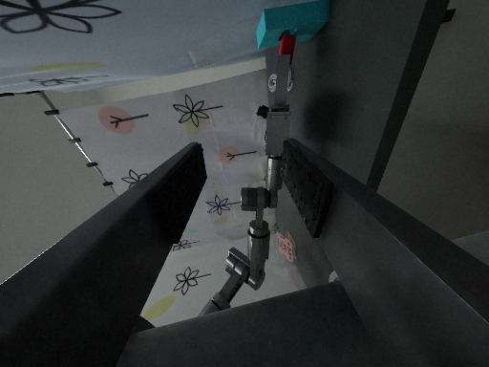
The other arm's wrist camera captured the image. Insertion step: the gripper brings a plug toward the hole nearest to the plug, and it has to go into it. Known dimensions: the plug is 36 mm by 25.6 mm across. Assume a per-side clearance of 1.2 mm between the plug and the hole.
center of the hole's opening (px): (287, 34)
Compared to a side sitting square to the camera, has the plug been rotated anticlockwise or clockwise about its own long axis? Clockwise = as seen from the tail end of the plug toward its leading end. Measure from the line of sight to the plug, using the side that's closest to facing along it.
clockwise
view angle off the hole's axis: 70°
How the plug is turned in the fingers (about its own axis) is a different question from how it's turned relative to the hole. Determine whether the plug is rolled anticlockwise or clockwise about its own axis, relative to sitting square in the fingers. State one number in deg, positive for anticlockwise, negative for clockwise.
-12
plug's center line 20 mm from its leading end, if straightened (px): (288, 50)
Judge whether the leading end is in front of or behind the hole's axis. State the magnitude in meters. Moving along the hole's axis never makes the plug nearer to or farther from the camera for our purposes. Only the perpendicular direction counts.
Can't tell exactly from this view: somewhere between 0.0080 m in front and 0.0100 m behind. I'd look again from closer, or from another side.
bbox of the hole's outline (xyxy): [277, 27, 298, 41]
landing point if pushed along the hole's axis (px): (287, 34)
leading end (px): (288, 38)
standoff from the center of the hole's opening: 0.0064 m
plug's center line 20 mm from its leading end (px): (286, 51)
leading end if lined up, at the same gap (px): (287, 38)
